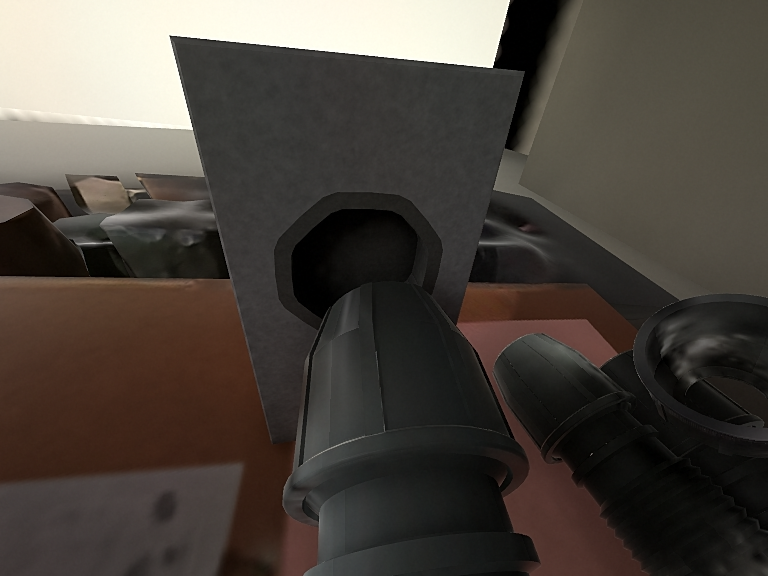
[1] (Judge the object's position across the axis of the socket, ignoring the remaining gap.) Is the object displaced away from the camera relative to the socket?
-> Yes

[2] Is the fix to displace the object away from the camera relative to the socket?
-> No

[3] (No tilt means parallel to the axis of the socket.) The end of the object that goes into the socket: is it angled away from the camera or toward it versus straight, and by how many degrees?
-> Toward the camera, 4°

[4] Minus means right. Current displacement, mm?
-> -1.9 mm

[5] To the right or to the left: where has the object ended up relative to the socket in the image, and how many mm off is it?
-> To the right, 1.9 mm

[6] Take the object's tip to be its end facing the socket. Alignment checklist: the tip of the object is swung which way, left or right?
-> right
